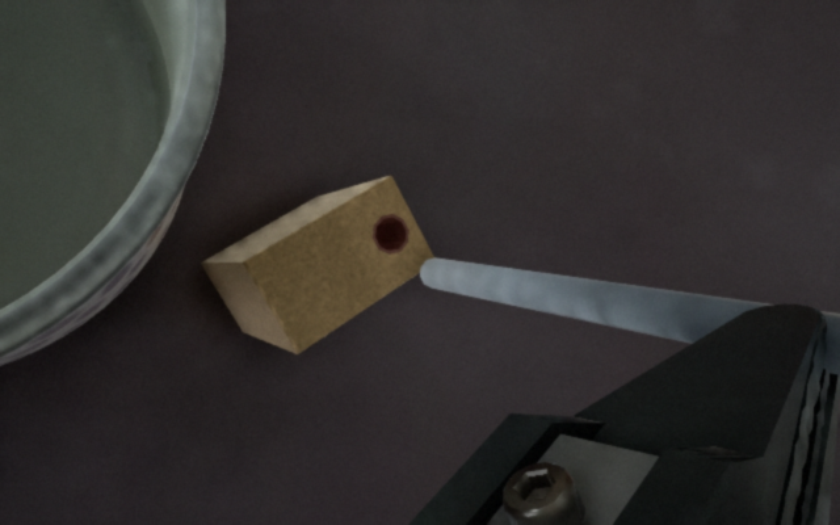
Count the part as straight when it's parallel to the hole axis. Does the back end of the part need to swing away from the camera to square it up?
No

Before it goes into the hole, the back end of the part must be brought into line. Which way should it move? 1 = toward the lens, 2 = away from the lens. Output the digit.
1

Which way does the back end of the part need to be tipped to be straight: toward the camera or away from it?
The back end needs to be tipped toward the camera.

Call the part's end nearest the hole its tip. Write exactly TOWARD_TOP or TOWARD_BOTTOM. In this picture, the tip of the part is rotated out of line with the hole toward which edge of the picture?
TOWARD_TOP

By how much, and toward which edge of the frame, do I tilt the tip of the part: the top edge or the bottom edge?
4.9° toward the bottom edge

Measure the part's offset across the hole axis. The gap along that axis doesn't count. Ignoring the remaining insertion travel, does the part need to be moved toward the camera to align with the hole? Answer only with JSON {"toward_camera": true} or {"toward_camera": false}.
{"toward_camera": true}

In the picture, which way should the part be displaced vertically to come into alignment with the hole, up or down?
Up

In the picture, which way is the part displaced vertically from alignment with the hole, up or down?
Down
